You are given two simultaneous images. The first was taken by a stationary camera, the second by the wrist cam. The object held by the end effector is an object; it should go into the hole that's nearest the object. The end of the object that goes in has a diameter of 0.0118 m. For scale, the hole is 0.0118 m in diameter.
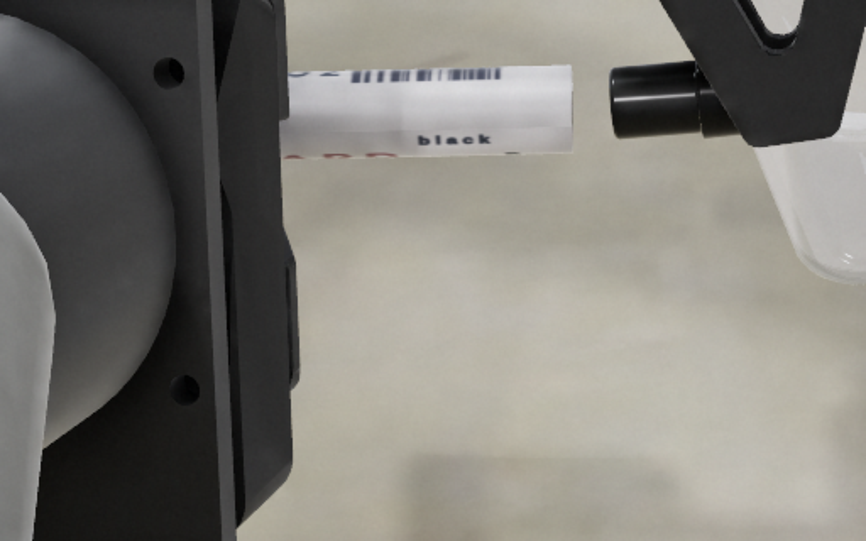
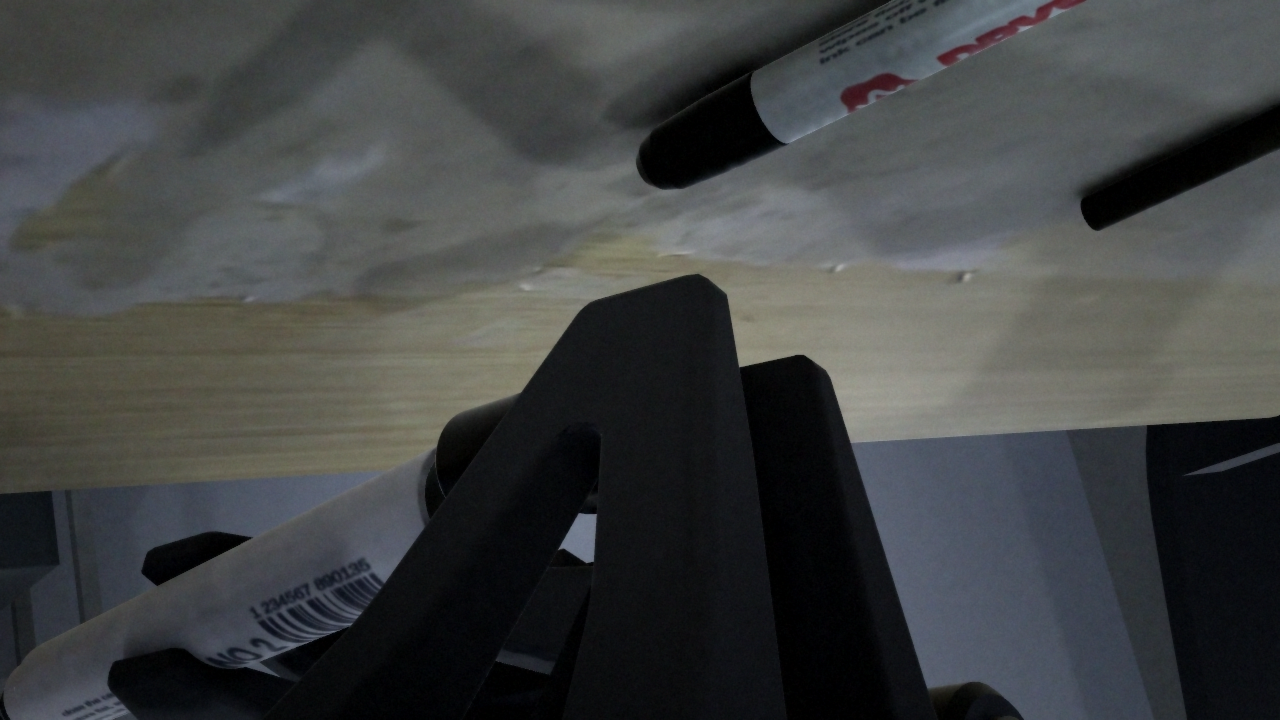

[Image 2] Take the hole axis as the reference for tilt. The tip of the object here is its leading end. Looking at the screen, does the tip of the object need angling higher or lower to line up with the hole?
Lower
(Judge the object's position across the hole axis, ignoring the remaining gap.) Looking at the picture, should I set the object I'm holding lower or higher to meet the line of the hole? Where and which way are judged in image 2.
lower
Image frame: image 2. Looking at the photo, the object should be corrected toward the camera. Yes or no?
No
